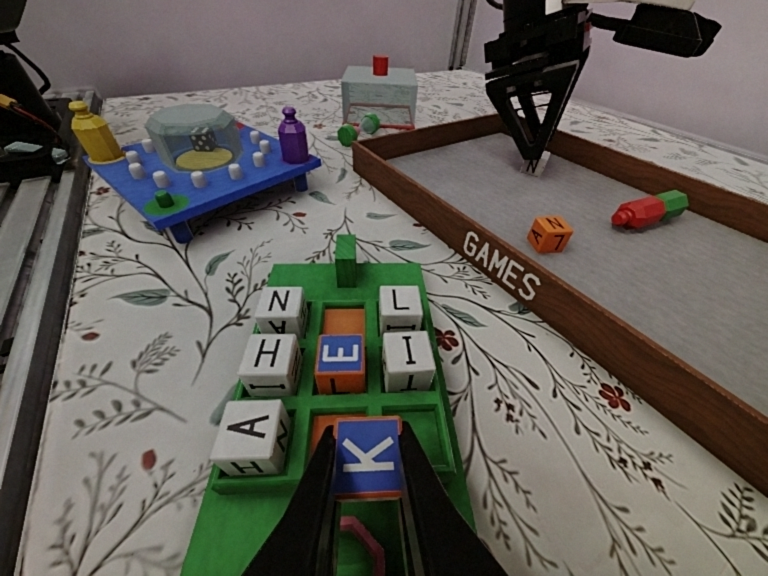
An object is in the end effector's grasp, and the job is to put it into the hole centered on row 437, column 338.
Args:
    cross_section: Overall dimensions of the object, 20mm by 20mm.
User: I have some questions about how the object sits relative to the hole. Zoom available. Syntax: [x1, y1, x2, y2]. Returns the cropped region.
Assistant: [270, 326, 520, 576]
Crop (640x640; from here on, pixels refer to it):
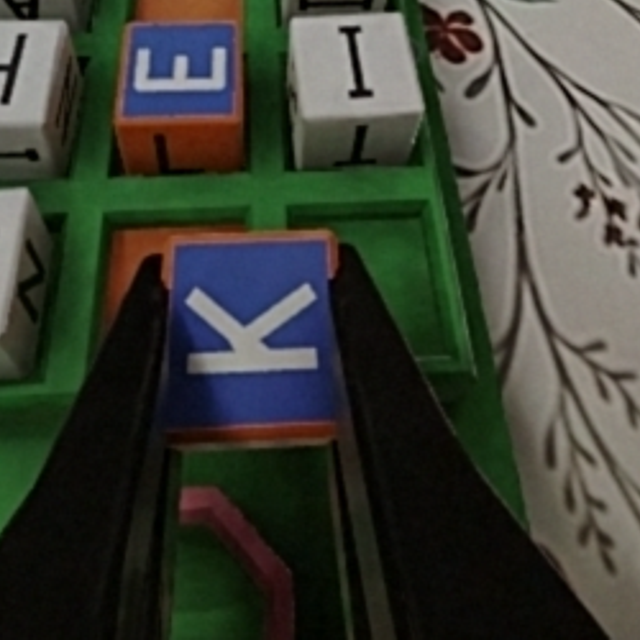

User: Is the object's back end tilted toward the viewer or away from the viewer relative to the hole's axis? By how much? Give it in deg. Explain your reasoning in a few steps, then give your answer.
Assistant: If it were straight, the object would be seen about 15° from end-on
It's seen about 7° from end-on
Its back end leans 15 - 7 = 8° toward the viewer, so its bottom points away from the viewer
Answer: 8° toward

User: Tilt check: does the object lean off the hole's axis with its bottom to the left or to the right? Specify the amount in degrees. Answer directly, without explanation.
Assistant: 1° right

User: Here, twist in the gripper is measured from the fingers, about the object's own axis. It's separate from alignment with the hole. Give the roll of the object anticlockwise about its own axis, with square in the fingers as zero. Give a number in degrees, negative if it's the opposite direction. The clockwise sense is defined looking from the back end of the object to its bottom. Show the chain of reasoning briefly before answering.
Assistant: Across its bottom, its midline runs from (173, 357) to (329, 350)
Square in the fingers, that would run from (173, 358) to (329, 349)
So it's rolled about 0°
Answer: 0

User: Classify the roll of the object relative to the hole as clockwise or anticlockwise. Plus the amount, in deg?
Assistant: 0°

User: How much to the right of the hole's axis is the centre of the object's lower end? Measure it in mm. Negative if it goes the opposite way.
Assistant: 9.4

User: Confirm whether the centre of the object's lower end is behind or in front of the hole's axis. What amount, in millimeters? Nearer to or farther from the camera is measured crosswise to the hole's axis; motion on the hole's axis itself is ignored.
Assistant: 14.7 mm in front
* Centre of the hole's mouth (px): (174, 286)
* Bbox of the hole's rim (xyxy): [86, 206, 253, 378]
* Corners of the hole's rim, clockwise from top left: (105, 212), (250, 206), (253, 369), (86, 378)
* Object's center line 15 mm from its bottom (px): (251, 335)
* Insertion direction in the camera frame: [-0.04, 0.70, 0.71]
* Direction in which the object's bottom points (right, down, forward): [-0.04, 0.60, 0.80]
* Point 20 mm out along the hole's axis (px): (164, 233)
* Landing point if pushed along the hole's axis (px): (251, 382)
